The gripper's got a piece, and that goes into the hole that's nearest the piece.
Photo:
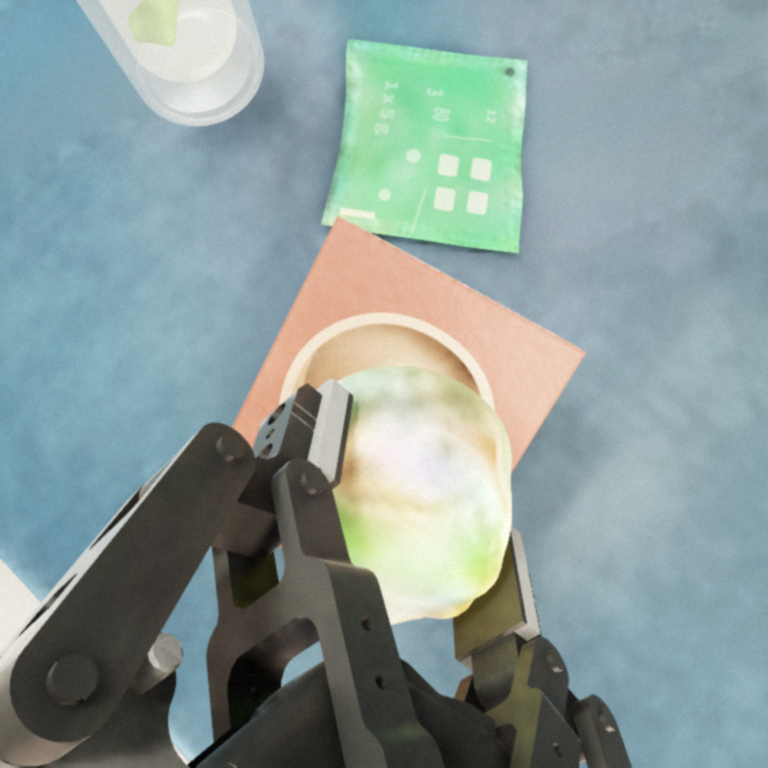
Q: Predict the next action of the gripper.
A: Swing the piece's tail end 23° toward the viewer, pivoting on its leading end. Move the piece 7.1 mm to the left. Then push it straight in.
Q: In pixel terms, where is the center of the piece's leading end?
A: (404, 445)
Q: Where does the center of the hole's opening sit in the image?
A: (385, 419)
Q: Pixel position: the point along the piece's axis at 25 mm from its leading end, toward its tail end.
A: (397, 506)
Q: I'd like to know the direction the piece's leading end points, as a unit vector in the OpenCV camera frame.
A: [0.09, -0.57, 0.82]
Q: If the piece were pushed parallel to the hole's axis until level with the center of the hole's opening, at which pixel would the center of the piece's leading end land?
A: (406, 425)
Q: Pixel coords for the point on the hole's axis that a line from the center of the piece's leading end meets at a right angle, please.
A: (381, 438)
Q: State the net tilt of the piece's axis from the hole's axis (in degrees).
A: 23
